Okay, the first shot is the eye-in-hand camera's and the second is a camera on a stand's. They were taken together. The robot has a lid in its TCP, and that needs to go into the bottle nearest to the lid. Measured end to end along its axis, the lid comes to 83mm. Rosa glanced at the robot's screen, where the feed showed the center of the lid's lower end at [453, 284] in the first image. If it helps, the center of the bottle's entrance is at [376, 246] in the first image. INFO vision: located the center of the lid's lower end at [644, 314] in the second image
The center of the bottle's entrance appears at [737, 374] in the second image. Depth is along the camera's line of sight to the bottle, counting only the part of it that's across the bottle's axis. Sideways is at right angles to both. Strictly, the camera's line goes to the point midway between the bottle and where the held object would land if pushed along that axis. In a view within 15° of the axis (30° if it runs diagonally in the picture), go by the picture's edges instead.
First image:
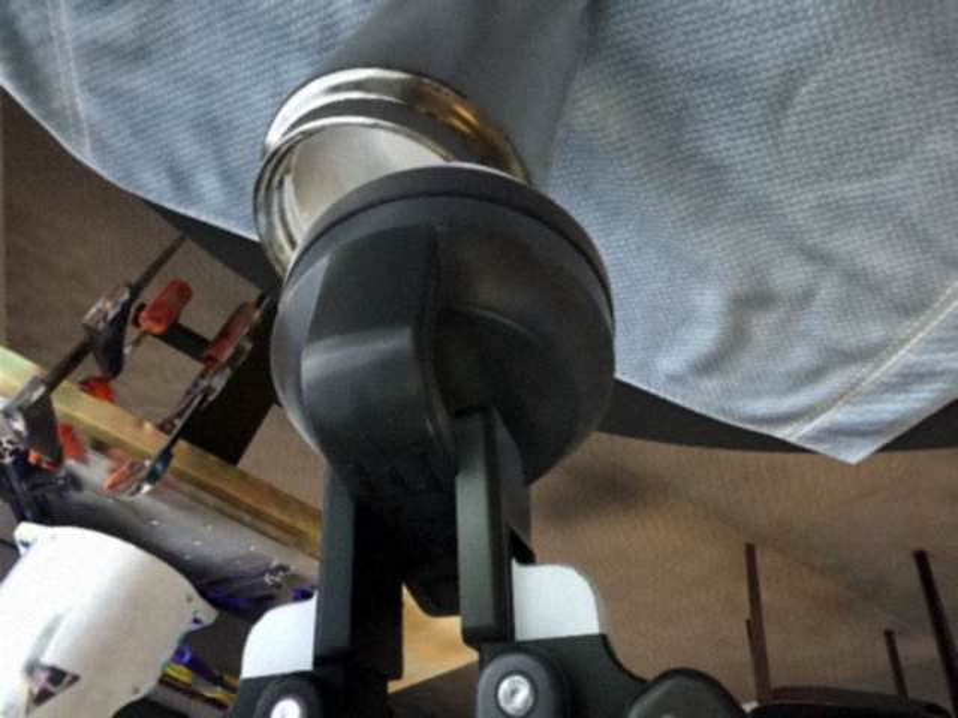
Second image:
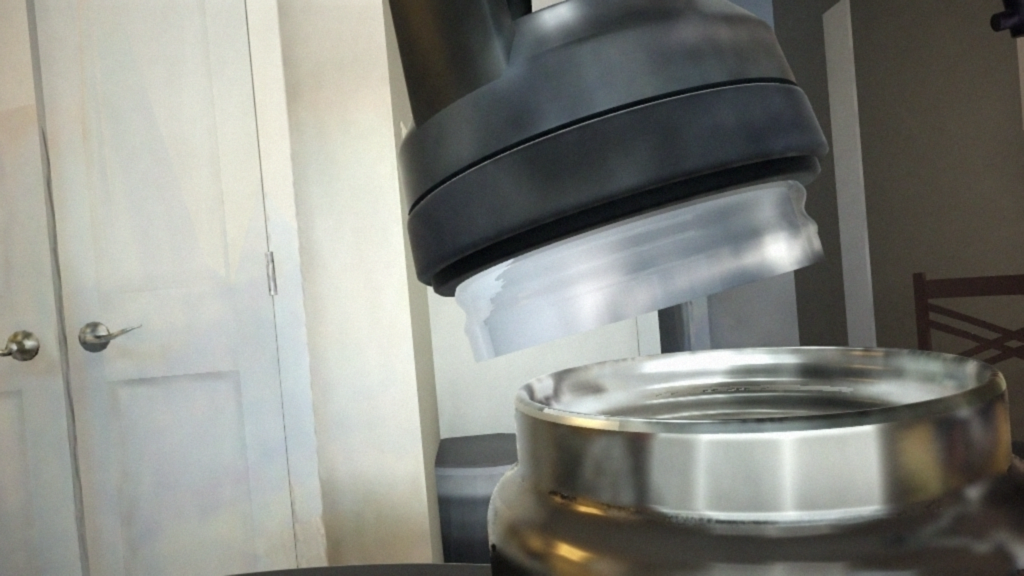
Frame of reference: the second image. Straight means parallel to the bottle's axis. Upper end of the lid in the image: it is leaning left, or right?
left
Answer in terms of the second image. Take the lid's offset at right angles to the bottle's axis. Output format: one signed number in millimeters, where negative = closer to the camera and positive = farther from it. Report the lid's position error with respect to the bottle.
19.2
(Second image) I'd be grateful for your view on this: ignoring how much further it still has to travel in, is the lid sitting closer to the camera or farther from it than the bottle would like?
farther
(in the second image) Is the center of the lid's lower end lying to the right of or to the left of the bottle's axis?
Left
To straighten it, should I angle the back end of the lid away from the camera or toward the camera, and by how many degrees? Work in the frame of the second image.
Toward the camera, 2.8 degrees
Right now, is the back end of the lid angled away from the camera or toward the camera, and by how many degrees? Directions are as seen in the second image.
Away from the camera, 2.8 degrees
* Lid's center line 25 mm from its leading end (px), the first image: [447, 338]
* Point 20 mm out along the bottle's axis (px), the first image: [352, 289]
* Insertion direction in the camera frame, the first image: [0.21, -0.68, 0.70]
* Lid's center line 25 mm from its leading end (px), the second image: [606, 190]
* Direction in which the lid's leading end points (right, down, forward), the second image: [0.29, 0.96, -0.07]
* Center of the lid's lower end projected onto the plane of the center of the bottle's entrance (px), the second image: [648, 364]
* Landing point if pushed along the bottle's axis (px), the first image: [461, 263]
